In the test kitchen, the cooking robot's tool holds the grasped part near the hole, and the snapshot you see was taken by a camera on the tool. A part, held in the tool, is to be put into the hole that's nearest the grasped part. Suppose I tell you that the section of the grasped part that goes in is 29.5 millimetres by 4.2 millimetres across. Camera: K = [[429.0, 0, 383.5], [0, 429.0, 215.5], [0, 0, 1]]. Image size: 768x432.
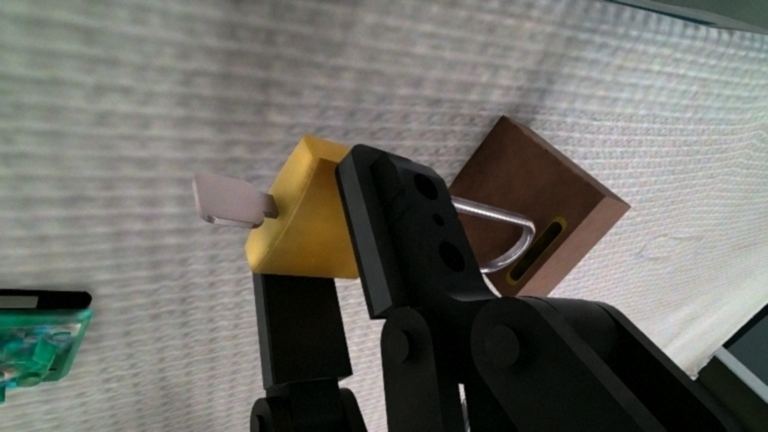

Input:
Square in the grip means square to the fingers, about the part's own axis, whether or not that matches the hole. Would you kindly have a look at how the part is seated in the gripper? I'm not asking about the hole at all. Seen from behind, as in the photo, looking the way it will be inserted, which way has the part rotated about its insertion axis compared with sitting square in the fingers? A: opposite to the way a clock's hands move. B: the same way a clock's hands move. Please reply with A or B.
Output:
A

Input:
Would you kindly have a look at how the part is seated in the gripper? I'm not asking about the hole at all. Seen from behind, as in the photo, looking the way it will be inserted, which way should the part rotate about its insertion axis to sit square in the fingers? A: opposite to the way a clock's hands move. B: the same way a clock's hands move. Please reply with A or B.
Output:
B

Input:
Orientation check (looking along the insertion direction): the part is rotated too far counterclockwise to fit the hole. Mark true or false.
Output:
False

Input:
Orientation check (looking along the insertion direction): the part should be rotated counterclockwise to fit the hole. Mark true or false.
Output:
True

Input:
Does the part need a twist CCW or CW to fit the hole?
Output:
It needs a 3.5° twist CCW.
